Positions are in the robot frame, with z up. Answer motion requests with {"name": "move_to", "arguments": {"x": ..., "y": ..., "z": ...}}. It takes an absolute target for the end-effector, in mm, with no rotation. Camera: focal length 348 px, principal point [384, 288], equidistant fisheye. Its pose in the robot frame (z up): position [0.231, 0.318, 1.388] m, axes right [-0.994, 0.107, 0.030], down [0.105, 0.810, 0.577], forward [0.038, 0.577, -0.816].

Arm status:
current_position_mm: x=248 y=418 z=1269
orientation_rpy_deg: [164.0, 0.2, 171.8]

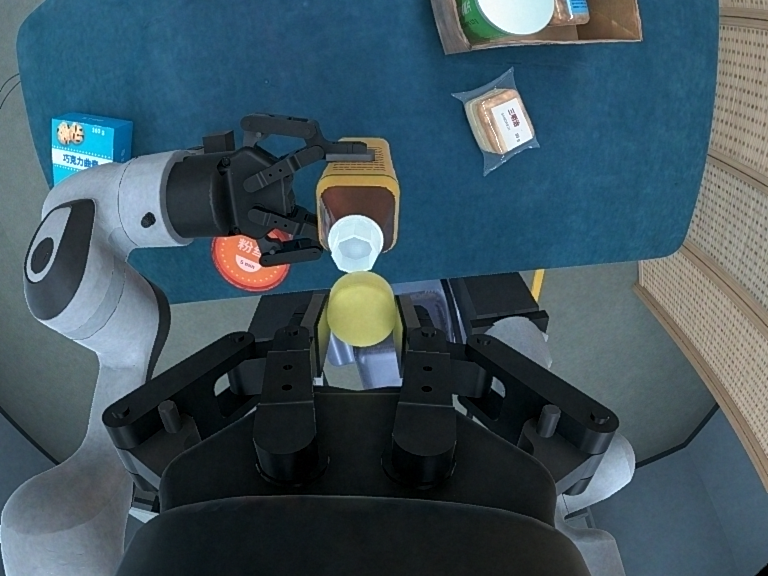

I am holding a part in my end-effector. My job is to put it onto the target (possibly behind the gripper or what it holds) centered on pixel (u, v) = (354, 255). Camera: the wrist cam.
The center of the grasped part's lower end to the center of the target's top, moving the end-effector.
{"name": "move_to", "arguments": {"x": 252, "y": 413, "z": 1233}}

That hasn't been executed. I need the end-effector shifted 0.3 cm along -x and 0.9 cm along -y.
{"name": "move_to", "arguments": {"x": 245, "y": 409, "z": 1269}}
